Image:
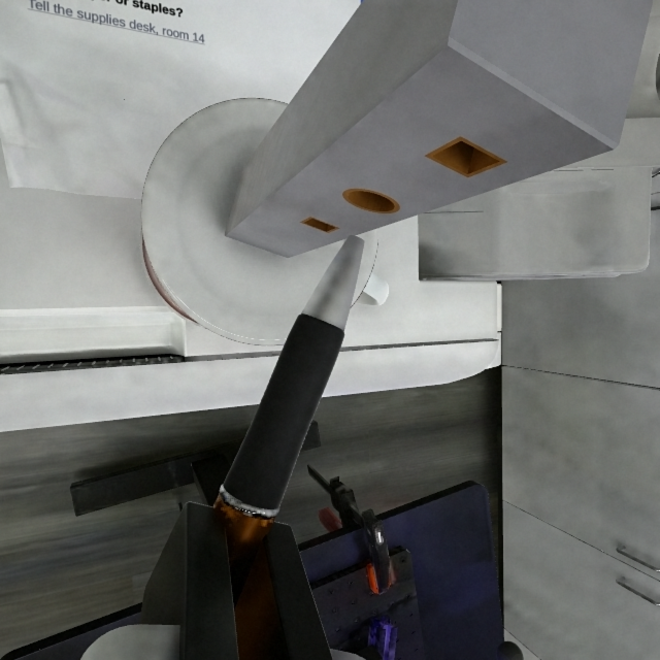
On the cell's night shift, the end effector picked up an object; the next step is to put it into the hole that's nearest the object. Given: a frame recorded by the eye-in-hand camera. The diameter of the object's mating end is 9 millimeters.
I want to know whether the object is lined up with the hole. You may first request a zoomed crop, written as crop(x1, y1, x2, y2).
crop(260, 80, 530, 350)
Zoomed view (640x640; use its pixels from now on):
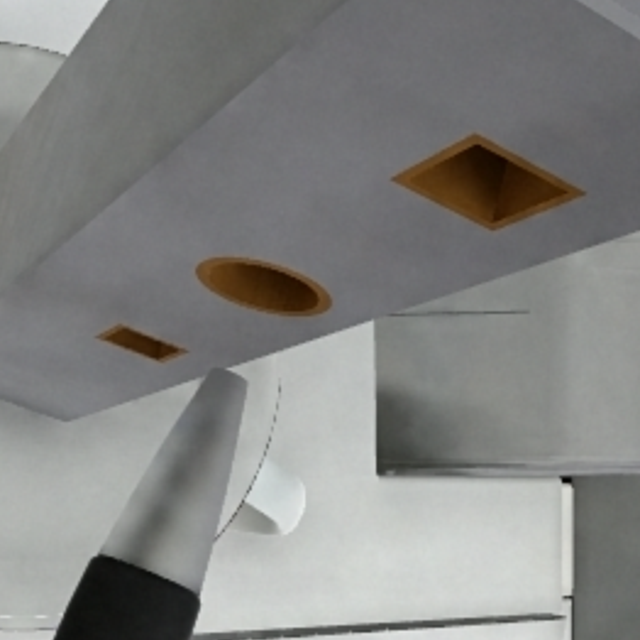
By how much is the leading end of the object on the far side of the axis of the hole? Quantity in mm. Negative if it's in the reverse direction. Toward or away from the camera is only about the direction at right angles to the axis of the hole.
0
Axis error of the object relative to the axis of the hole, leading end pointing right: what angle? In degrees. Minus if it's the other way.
7
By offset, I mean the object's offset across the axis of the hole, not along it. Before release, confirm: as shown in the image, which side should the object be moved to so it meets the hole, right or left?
Right
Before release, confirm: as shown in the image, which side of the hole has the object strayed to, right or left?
Left
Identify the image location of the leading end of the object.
(229, 376)
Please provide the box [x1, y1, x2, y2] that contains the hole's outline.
[208, 263, 319, 311]
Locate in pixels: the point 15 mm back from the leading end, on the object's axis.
(162, 540)
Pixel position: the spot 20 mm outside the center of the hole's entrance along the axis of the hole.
(202, 515)
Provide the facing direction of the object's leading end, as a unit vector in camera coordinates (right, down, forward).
[0.38, -0.92, 0.06]
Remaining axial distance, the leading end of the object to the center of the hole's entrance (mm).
8 mm
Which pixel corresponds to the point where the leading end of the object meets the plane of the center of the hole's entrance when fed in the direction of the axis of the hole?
(253, 287)
